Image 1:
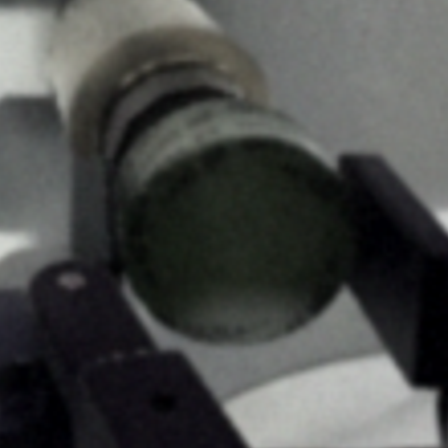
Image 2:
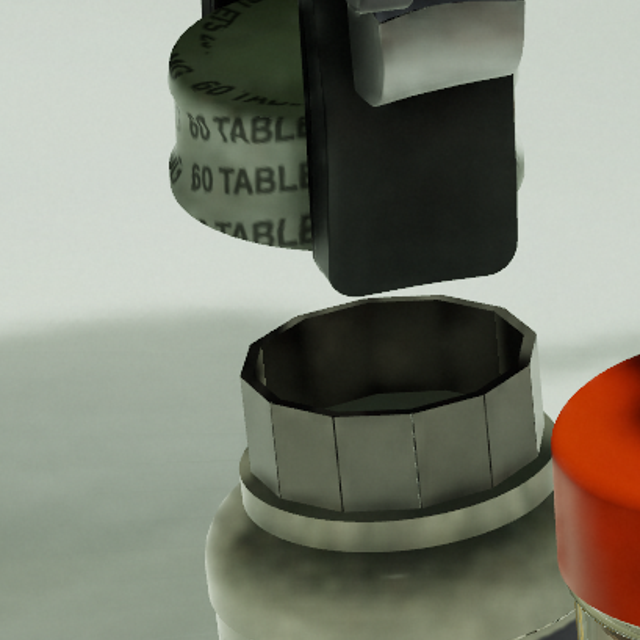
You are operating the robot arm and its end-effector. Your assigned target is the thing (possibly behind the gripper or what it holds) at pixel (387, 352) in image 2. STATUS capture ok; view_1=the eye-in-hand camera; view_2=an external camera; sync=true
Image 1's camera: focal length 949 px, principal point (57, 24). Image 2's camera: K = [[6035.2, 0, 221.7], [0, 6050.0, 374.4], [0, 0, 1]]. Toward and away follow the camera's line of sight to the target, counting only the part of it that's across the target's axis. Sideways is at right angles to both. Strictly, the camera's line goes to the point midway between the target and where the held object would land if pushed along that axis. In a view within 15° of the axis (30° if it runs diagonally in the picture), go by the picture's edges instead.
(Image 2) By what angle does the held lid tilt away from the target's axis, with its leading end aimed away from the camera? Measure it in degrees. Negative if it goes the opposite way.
+3
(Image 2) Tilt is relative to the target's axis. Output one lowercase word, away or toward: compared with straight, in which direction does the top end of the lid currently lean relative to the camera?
toward
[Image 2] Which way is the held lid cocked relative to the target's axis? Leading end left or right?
Left
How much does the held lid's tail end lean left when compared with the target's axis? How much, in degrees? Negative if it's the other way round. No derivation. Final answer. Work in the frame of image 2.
-4
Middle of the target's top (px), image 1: (195, 166)
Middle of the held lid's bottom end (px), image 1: (223, 203)
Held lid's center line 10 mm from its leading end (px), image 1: (235, 231)
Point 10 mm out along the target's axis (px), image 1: (208, 186)
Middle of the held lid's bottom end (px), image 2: (347, 173)
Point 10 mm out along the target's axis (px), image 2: (378, 271)
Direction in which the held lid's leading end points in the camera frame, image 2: [0.04, 0.89, 0.46]
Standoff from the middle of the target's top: 2.2 cm
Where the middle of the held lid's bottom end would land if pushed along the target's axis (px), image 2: (368, 358)
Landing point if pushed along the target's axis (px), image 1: (194, 155)
